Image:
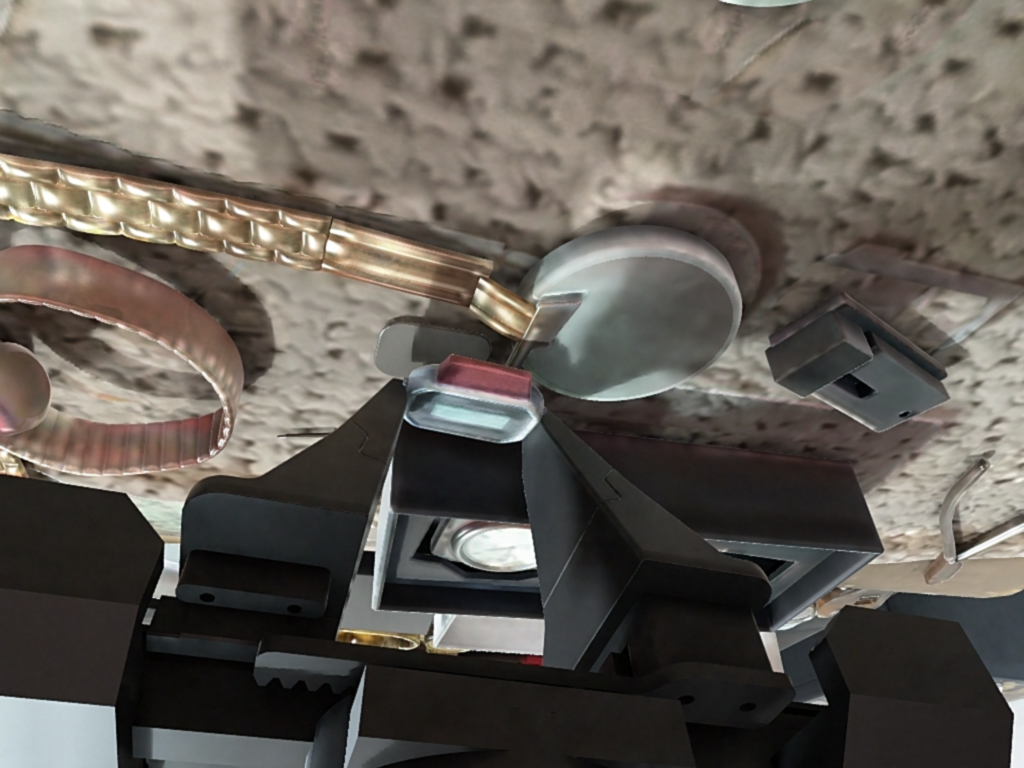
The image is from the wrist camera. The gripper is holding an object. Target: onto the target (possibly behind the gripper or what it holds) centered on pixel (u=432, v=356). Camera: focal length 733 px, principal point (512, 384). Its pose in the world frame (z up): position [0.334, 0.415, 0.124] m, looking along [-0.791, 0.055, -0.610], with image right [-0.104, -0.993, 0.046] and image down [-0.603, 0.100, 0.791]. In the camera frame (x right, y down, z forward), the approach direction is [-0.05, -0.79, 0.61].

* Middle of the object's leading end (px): (472, 392)
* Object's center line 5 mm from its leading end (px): (470, 409)
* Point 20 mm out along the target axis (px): (431, 417)
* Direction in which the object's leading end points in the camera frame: [0.09, -0.89, 0.44]
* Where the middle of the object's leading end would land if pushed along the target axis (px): (472, 362)
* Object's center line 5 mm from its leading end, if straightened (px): (473, 408)
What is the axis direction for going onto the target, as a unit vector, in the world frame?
[0.00, 0.00, -1.00]
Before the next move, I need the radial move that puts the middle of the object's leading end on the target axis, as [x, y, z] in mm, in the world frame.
[4.2, 10.1, 0.0]
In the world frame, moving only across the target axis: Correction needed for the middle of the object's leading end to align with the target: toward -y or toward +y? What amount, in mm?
+y, 10.1 mm
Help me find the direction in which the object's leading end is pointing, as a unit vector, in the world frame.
[0.18, -0.16, -0.97]
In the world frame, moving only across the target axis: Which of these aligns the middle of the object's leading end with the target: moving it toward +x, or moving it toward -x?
+x
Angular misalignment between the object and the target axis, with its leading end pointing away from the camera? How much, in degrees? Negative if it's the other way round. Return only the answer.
-12
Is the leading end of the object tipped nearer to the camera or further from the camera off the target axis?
Nearer
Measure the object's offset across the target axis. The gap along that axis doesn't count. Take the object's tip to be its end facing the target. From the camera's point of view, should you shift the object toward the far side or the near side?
The near side
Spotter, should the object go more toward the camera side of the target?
Yes
